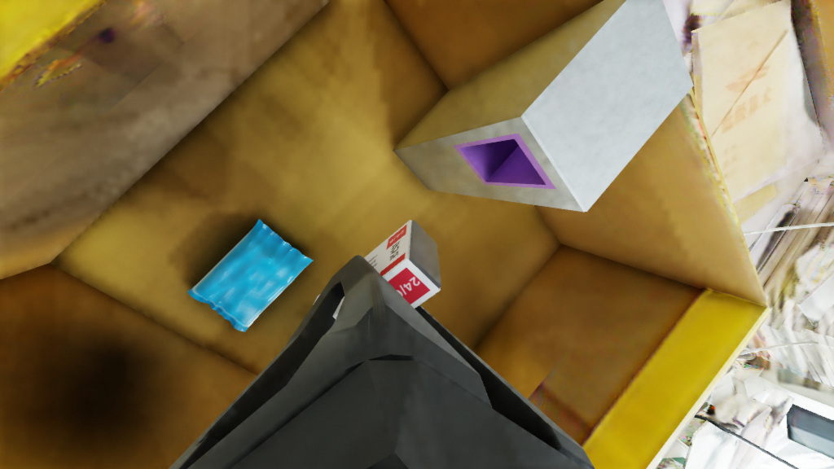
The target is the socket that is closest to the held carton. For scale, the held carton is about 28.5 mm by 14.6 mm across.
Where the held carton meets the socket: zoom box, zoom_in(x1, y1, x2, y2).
zoom_in(240, 79, 630, 469)
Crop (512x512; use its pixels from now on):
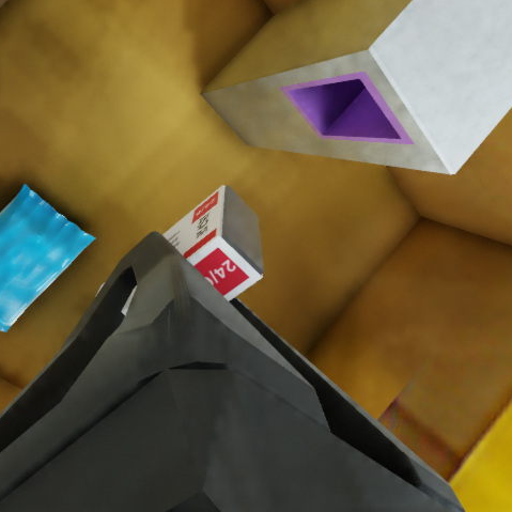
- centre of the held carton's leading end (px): (244, 223)
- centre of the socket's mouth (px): (337, 112)
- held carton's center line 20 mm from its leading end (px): (187, 267)
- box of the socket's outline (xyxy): [286, 78, 401, 139]
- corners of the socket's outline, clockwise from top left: (286, 90), (359, 78), (401, 139), (322, 135)
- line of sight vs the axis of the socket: 65°
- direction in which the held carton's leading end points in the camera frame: [0.75, -0.60, -0.29]
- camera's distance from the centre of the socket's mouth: 10.0 cm
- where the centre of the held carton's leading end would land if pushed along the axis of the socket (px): (333, 124)
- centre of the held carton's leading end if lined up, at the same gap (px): (241, 218)
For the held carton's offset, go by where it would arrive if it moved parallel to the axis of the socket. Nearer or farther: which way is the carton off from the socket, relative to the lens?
Farther
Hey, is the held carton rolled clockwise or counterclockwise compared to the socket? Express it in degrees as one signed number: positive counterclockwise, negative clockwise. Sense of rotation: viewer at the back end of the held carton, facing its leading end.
4
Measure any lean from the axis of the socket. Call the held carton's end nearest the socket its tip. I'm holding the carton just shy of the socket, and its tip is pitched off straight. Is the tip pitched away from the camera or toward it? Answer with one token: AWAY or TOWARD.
TOWARD
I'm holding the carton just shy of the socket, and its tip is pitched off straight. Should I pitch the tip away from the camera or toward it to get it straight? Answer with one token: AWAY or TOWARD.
AWAY
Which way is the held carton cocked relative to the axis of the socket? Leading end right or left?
right
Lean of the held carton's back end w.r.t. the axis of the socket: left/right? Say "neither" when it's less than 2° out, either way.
left
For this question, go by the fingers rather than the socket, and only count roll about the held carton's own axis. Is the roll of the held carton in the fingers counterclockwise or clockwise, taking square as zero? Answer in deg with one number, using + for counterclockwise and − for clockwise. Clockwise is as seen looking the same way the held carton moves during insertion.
8
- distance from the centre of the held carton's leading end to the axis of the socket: 6.8 mm
